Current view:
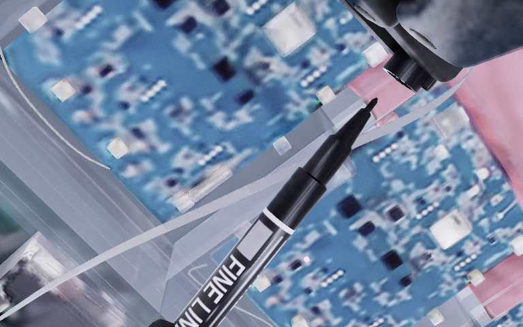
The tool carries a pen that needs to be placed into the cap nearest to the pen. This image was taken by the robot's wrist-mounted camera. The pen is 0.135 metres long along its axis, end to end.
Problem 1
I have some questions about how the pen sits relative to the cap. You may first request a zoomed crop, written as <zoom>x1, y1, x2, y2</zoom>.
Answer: <zoom>270, 40, 430, 200</zoom>
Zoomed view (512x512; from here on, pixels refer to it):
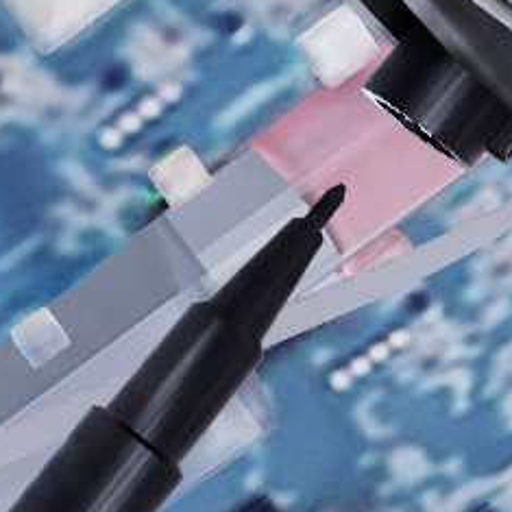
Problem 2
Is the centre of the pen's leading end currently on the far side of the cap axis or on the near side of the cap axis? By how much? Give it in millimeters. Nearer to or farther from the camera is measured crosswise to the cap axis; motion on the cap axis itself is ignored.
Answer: 0.2 mm to the far side
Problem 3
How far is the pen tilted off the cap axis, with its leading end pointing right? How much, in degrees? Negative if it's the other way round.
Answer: -1
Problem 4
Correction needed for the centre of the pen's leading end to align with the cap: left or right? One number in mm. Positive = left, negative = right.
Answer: -1.6
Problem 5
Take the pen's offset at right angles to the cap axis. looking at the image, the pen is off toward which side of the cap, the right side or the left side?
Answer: the left side
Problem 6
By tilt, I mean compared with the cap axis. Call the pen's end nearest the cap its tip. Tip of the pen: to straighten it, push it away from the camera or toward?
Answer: Toward
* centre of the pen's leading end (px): (343, 185)
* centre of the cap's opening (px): (416, 128)
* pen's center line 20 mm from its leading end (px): (188, 378)
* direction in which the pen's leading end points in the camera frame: [0.62, -0.78, -0.04]
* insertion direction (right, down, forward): [0.61, -0.77, -0.19]
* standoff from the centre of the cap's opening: 7.0 mm
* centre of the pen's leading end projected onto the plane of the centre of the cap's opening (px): (400, 116)
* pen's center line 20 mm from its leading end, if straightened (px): (187, 376)
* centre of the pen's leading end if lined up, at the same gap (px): (359, 197)
